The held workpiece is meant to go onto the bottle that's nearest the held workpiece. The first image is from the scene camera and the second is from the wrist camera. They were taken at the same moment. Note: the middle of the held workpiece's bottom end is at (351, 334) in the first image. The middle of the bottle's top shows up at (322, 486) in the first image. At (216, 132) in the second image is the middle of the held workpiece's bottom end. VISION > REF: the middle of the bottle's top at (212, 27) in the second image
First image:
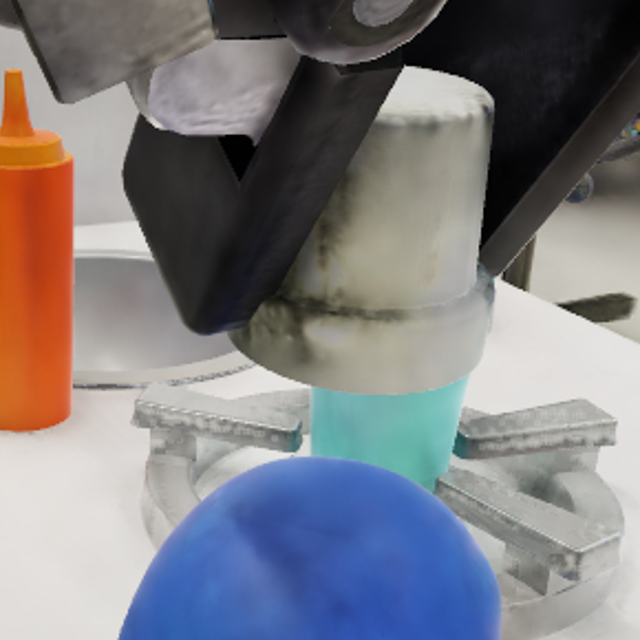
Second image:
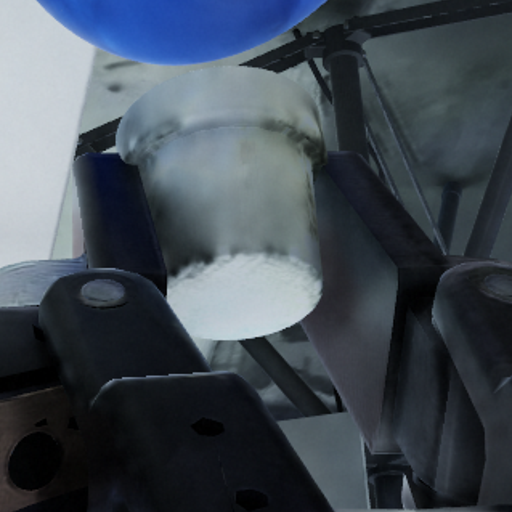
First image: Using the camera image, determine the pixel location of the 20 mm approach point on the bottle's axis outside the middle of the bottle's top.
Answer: (340, 308)
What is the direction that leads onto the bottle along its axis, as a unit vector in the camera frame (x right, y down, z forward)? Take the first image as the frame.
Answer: [-0.02, 0.92, 0.38]
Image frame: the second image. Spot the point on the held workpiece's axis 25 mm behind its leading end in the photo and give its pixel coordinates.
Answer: (239, 301)
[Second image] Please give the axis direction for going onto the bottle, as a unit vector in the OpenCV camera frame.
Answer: [0.02, -0.88, 0.47]
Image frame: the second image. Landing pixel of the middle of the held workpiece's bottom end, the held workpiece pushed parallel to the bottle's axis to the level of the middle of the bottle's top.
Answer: (209, 20)
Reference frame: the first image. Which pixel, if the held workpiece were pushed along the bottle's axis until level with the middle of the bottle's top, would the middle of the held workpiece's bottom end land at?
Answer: (335, 491)
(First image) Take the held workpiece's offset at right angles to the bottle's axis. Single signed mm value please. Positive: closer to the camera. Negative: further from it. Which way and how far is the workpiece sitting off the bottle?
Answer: 0.8
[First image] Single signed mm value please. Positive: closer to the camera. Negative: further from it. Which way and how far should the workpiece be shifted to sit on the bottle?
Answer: -0.8
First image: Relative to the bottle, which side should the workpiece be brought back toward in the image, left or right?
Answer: Left
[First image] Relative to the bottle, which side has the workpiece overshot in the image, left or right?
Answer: Right
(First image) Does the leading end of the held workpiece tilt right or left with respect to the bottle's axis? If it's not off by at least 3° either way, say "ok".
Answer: ok
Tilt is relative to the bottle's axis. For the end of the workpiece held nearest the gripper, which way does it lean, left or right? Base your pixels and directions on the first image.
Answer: right
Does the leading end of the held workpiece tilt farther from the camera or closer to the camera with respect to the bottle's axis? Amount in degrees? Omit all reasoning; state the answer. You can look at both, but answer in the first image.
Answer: farther, 6°
